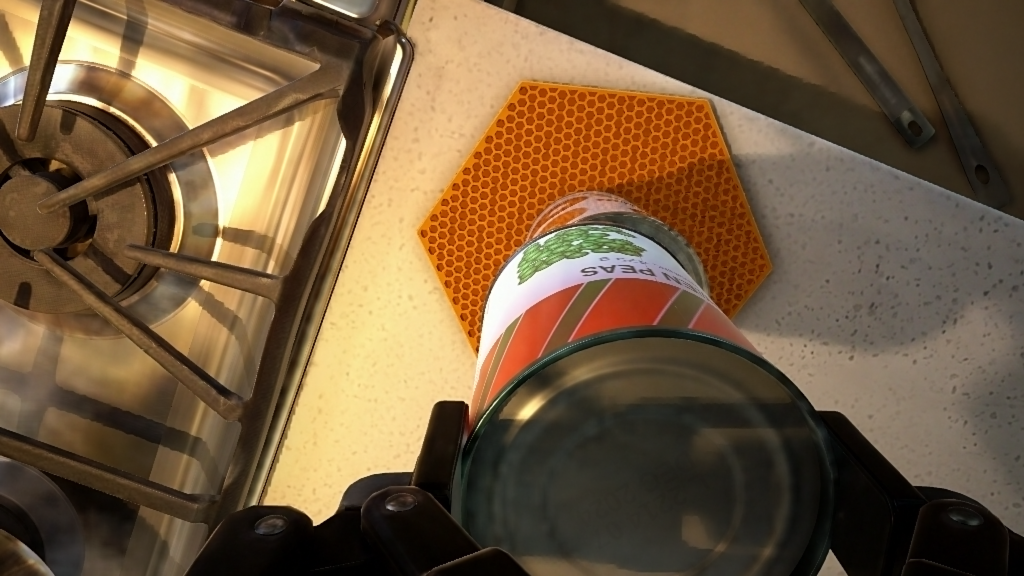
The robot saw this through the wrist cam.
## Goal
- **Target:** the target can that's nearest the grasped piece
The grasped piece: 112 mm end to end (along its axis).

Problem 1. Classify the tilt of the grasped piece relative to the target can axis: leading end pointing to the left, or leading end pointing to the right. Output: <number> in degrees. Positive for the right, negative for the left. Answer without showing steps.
0

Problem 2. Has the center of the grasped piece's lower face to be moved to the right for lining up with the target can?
Yes

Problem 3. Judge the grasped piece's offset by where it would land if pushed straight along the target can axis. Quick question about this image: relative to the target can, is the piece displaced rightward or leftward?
It's displaced leftward.

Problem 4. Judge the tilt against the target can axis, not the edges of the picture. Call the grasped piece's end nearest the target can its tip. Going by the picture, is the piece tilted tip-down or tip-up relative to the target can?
tip-up

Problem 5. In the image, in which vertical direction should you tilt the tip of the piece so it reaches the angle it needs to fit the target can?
Down

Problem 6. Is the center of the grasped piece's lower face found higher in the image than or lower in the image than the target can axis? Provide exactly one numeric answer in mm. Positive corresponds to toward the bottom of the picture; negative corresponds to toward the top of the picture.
-0.2

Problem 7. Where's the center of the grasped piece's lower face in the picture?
(590, 329)

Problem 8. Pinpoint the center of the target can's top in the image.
(616, 305)

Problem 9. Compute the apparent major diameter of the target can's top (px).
190

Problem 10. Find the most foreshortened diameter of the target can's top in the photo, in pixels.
181

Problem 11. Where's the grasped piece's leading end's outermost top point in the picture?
(593, 220)

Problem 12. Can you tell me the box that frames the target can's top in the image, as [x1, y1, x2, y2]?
[521, 211, 710, 395]

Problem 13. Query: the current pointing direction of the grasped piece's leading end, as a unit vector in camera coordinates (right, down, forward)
[0.01, -0.26, 0.96]

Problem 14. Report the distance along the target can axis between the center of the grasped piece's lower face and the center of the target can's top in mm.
Hard to tell when looking along the axis: probably 30 to 59 mm. A side view would help.

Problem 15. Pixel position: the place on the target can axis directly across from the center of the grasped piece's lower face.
(629, 330)

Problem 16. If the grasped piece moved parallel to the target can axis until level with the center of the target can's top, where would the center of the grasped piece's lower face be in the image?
(582, 305)

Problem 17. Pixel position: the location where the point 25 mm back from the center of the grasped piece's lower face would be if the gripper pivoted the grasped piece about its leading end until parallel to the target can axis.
(597, 350)
